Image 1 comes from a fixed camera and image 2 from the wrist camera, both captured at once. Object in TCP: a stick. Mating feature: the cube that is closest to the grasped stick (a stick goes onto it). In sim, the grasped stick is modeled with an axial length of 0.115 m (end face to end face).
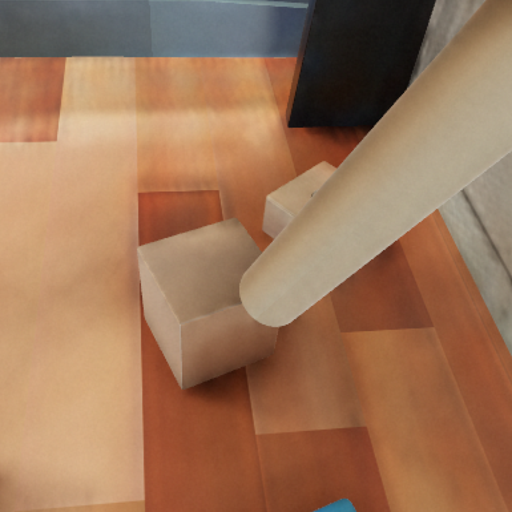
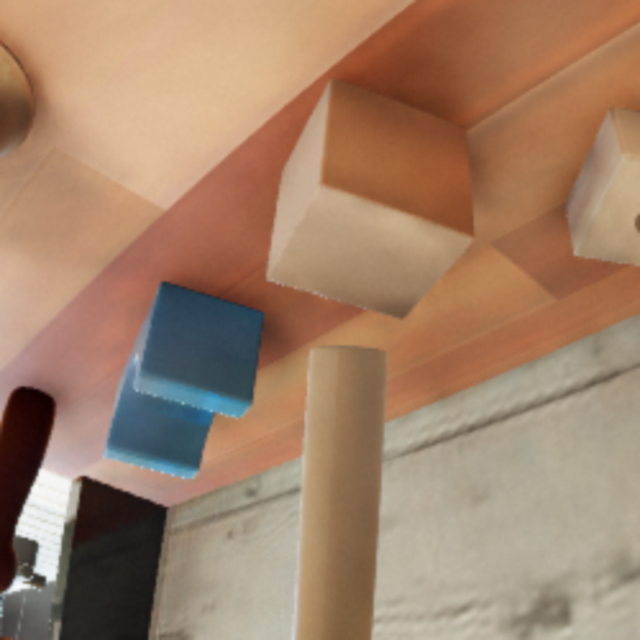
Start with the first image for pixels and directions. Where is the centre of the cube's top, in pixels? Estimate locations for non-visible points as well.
(210,266)

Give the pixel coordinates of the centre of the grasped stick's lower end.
(269,295)

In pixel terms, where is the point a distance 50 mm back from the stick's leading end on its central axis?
(413,167)

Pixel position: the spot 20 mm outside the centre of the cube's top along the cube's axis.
(212,203)

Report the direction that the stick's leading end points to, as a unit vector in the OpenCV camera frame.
[-0.37, 0.31, 0.88]

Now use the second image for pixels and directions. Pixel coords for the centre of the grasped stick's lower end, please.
(348,351)

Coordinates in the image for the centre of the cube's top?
(366,260)

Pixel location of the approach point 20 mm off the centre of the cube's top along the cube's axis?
(361,354)

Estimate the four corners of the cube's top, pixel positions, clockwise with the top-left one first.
(319,184), (477,239), (403,322), (264,280)

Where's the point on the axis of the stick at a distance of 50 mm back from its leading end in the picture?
(337,605)

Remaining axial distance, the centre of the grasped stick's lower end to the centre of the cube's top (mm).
7 mm

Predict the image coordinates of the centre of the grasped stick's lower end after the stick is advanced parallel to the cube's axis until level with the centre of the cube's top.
(350,322)

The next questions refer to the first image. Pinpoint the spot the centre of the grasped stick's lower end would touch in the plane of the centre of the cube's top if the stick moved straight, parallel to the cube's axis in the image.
(266,314)

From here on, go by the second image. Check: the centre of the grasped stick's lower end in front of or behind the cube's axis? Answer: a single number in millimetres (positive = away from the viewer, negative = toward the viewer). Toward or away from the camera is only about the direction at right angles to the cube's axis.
20

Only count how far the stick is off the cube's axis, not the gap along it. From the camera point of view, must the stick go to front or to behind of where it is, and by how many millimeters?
To front, 20 mm

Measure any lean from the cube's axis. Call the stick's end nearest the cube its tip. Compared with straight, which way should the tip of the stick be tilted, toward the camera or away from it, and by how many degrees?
Away from the camera, 24°

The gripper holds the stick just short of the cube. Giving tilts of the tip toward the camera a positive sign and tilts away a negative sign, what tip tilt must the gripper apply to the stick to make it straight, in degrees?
-24°

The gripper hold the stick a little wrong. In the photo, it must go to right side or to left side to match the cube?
Right side

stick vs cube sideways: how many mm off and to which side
2 mm, left

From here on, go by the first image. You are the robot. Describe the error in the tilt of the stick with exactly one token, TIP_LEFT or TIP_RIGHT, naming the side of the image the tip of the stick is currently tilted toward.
TIP_LEFT

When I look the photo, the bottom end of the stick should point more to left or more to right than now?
right
